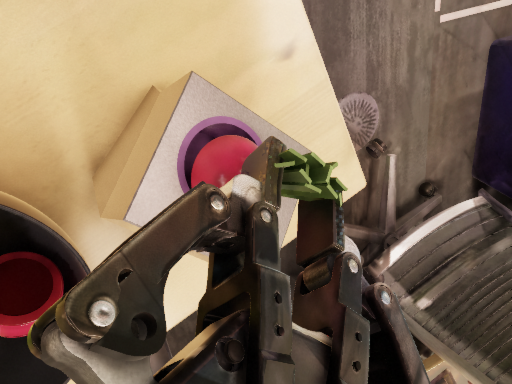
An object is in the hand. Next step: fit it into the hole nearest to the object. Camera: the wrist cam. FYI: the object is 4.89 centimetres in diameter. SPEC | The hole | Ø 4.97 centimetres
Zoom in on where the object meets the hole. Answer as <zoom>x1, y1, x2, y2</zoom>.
<zoom>170, 80, 410, 320</zoom>
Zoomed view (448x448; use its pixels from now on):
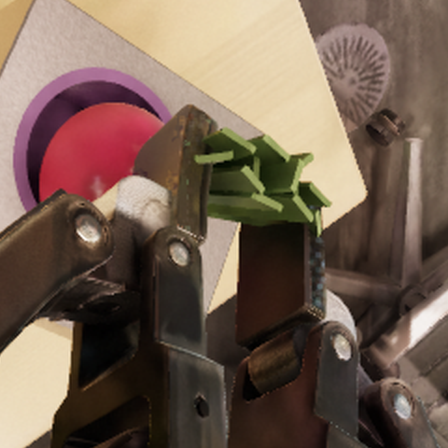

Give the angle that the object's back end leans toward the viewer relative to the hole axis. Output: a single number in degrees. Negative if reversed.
+2.2

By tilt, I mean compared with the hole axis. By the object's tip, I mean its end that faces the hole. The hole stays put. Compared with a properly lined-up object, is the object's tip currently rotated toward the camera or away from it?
The tip is rotated 2.2° away from the camera.

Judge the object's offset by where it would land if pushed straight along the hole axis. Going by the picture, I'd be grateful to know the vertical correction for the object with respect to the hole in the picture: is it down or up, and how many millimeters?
Up, 7.1 mm

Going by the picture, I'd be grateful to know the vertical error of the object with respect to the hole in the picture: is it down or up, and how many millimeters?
Down, 7.1 mm

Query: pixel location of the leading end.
[117, 187]

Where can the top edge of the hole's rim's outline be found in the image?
[93, 80]

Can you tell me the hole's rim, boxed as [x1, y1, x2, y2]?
[27, 80, 174, 248]

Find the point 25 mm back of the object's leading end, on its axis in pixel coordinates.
[161, 183]

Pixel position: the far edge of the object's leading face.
[187, 177]

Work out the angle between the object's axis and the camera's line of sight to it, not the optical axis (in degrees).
27.5

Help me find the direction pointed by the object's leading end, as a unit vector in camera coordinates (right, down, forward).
[-0.51, 0.01, 0.86]

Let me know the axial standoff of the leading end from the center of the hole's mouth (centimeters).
0.53

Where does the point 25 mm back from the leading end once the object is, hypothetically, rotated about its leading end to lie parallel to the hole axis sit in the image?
[164, 182]

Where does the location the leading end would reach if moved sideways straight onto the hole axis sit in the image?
[114, 163]

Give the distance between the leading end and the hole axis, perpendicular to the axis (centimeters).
0.71
